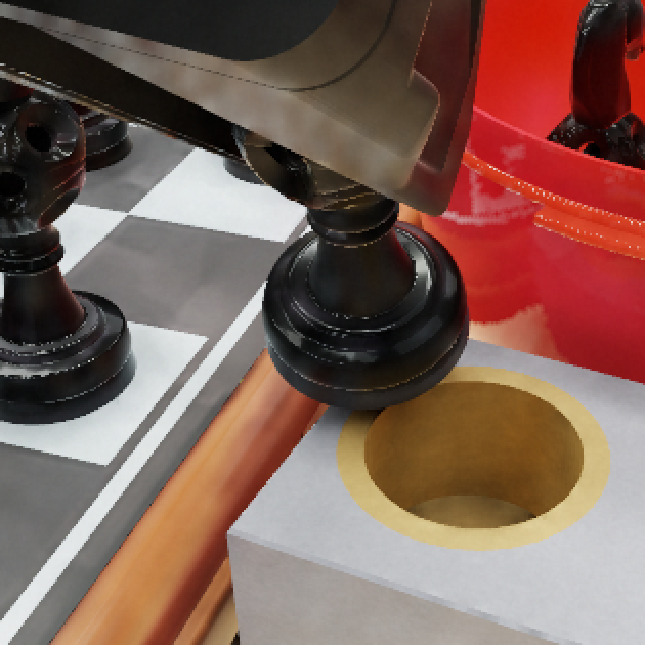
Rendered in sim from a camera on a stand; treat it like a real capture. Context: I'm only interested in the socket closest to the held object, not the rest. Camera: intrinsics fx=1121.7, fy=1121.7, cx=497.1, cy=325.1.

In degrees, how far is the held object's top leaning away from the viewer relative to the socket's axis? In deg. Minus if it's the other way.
-17.8
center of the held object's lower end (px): (368,325)
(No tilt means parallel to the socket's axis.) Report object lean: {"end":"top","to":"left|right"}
{"end":"top","to":"left"}
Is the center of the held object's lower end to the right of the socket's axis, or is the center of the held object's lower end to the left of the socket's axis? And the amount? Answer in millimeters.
16.0 mm left
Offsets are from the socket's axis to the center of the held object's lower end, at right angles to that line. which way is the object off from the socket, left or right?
left
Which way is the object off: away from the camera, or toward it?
away
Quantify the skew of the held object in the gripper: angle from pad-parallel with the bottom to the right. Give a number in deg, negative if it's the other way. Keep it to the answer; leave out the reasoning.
-3.0
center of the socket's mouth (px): (474,449)
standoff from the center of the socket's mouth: 8.9 mm
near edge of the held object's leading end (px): (366,411)
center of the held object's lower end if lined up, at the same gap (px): (477,401)
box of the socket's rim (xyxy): [363, 381, 583, 528]
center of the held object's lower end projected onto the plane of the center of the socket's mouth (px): (369,371)
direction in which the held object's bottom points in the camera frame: [-0.01, 0.60, 0.80]
